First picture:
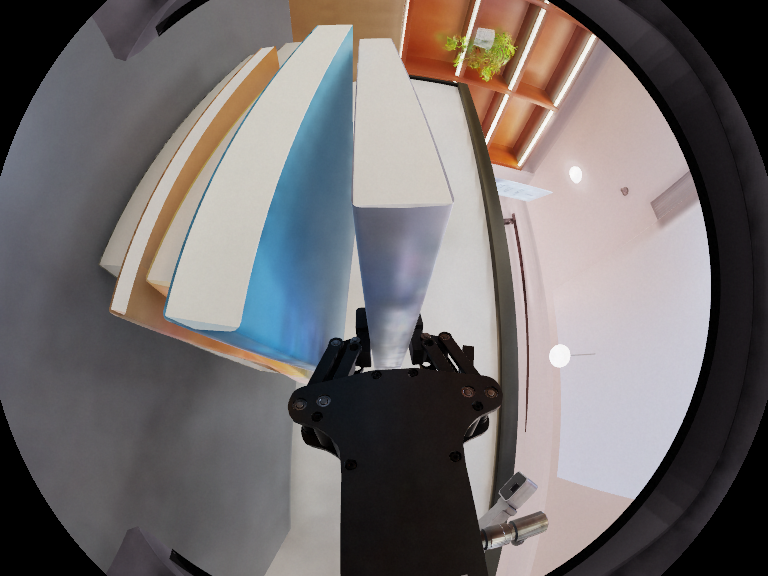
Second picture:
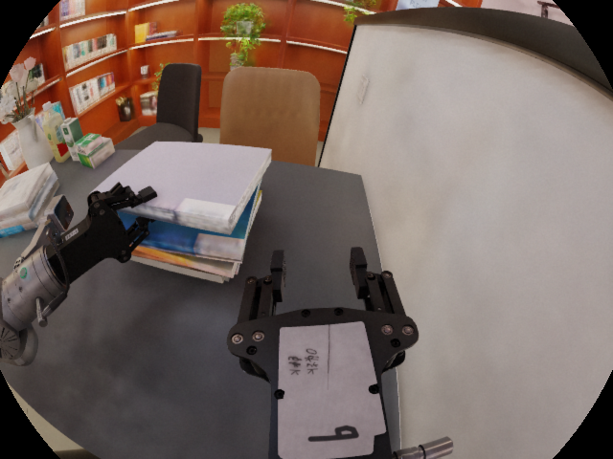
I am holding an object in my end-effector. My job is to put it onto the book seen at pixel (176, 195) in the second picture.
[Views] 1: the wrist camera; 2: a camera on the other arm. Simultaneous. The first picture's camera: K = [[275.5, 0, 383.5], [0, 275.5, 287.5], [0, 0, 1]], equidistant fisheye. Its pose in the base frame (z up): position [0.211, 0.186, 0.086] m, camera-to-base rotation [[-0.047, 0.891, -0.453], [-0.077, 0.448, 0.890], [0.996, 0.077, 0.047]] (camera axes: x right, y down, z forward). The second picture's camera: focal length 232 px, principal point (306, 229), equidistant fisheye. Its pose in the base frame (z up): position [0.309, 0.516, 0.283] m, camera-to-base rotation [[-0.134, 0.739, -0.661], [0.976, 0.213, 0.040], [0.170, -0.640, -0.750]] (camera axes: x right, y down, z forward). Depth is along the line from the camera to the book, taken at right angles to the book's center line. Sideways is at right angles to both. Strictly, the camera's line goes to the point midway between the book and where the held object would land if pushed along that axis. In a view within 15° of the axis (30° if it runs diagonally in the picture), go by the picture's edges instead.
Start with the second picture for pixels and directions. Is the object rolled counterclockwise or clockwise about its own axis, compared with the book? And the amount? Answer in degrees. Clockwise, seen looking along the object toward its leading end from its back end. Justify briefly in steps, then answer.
Across its leading end, its midline runs from (128, 174) to (254, 190)
Matched to the book, that would run from (123, 179) to (257, 184)
So it's rolled about 7° clockwise
So: 7° clockwise

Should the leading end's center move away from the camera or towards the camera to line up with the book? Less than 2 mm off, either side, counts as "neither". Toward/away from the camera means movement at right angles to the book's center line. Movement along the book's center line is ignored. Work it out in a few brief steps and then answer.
The second picture: leading end at (180, 180), book at (176, 195)
The first picture: leading end at (366, 232), book at (339, 243)
Let g be the gap along the axis, d the offset away from the second picture's camera, and s the offset to the right in the second picture
s ≈ 11.7 mm
In the second picture it looks 18.8 mm out along the axis: 0.78 g + 0.63 d - 0.01 s = 18.8
In the first picture it looks -9.4 mm across the axis (down is positive): -1.0 d - 0.08 s = -9.4
Solving: g = 17.4 mm, d = 8.5 mm
So: towards

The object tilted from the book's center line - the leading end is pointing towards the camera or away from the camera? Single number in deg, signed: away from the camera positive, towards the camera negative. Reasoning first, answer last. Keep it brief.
If it were straight, the object would be seen about 54° from end-on
It's seen about 61° from end-on
Its back end leans 61 - 54 = 7° away from the camera, so its leading end points towards the camera
So: -7

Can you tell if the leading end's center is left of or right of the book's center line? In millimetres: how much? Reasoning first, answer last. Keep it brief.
Leading end at (180, 180), book at (176, 195)
Gap along the axis ≈ 17.5 mm
Pushed straight on, it lands at (183, 189)
Its miss has a component of 7.8 px right
Scale that way ≈ 0.67 px/mm
Offset = 7.8 / 0.67 = 11.6 mm
So: 11.6 mm right

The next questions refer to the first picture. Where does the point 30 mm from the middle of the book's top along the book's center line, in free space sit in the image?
(384, 246)

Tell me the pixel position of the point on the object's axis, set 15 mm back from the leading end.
(388, 231)

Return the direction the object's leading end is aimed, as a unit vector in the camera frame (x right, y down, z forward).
[-1.00, 0.05, -0.03]

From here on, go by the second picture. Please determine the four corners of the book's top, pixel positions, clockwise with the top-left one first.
(142, 159), (263, 169), (241, 254), (91, 229)

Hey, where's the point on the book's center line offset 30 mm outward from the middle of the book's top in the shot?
(172, 178)

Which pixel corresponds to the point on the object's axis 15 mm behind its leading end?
(179, 171)

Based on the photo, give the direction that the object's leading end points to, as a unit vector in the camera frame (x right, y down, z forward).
[-0.11, 0.73, 0.68]

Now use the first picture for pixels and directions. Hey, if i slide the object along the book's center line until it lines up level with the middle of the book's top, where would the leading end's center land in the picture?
(342, 230)
